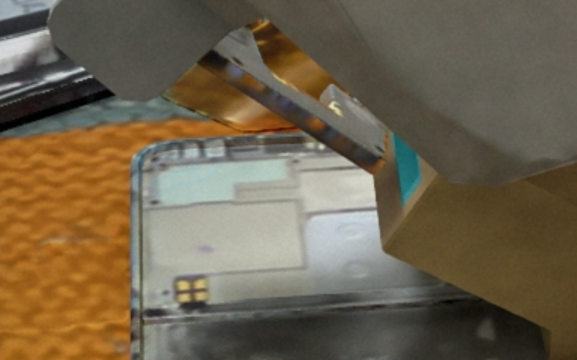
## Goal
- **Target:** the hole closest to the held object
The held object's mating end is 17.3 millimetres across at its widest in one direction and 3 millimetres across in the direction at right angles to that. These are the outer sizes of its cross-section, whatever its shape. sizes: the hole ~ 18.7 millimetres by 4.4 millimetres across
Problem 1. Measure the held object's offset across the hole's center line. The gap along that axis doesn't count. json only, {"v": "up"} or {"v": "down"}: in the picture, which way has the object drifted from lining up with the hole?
{"v": "down"}
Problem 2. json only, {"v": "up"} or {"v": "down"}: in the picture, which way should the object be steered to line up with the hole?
{"v": "up"}
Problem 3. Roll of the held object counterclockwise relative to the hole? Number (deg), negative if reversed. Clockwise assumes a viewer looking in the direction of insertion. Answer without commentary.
7
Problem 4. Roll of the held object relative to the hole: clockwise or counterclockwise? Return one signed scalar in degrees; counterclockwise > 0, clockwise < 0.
7
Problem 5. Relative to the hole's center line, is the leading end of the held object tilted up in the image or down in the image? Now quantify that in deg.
7° down
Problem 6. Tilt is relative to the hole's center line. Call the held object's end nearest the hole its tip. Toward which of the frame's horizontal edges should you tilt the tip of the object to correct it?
Toward the top edge
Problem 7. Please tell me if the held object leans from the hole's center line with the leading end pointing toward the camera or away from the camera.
Toward
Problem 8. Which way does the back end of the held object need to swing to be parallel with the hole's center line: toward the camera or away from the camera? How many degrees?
3° toward
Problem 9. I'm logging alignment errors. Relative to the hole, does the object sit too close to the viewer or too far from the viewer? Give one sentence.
It sits too close to the viewer.
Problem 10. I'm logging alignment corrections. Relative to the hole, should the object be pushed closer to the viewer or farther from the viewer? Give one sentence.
It should be pushed farther from the viewer.
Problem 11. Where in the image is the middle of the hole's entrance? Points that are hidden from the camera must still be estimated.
(405, 150)
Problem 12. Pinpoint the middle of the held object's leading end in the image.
(386, 152)
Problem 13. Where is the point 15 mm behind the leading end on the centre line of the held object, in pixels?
(300, 95)
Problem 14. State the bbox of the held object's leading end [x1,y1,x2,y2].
[377, 126, 394, 179]
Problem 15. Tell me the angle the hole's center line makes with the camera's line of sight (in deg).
70
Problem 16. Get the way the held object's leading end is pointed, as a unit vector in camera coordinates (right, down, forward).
[0.79, 0.52, 0.33]
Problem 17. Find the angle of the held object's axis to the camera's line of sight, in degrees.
73
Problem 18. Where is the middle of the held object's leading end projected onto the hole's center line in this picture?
(385, 140)
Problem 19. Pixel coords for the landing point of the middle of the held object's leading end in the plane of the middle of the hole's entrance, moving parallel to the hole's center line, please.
(406, 162)
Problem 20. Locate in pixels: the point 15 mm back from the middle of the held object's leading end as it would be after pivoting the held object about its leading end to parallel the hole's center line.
(294, 107)
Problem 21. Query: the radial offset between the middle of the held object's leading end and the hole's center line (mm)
3.0
